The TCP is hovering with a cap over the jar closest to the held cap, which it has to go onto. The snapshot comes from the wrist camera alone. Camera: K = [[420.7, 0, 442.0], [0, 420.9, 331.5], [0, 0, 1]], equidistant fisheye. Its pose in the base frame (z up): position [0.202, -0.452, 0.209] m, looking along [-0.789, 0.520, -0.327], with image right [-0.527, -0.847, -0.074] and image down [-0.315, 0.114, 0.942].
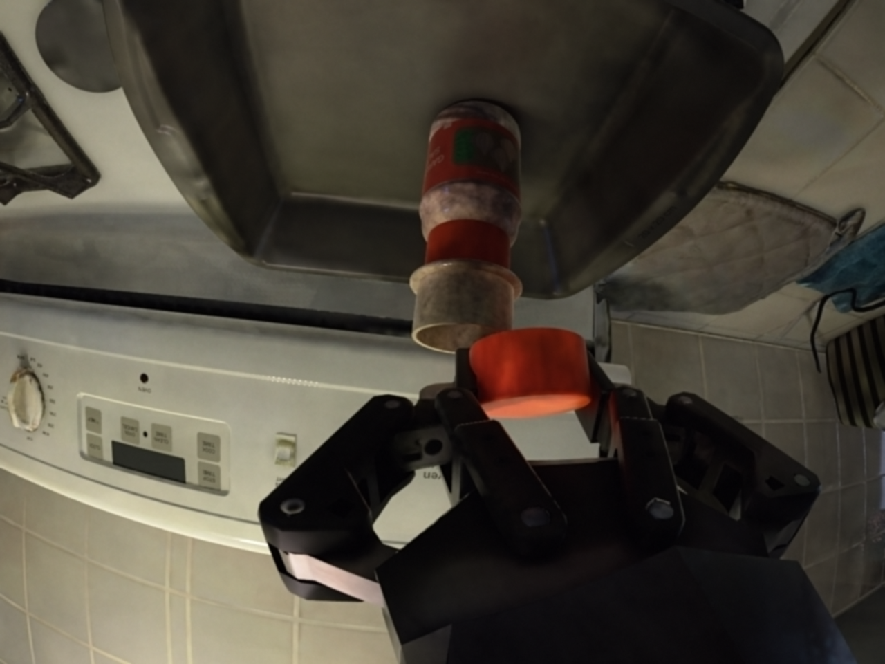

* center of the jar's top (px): [462, 340]
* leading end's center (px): [527, 348]
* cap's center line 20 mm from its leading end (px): [531, 401]
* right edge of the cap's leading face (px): [583, 345]
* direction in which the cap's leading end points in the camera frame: [-0.01, -0.93, 0.36]
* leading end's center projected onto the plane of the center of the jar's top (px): [527, 341]
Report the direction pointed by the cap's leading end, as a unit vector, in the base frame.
[0.01, 0.09, -1.00]
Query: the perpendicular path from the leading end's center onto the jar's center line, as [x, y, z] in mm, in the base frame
[9.3, 23.1, 0.0]
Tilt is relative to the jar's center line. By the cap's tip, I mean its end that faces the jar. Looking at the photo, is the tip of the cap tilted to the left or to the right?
To the left.
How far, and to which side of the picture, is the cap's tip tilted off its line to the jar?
5° to the left
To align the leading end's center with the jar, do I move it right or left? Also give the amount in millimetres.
left, 24.8 mm
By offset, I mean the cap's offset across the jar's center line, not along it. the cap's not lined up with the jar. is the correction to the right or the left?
to the left
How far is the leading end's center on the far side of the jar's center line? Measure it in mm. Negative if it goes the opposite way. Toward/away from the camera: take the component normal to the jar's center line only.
-1.7
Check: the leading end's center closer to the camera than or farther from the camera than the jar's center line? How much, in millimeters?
closer, 1.7 mm
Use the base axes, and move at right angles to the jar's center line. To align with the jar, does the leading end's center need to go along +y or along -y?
+y
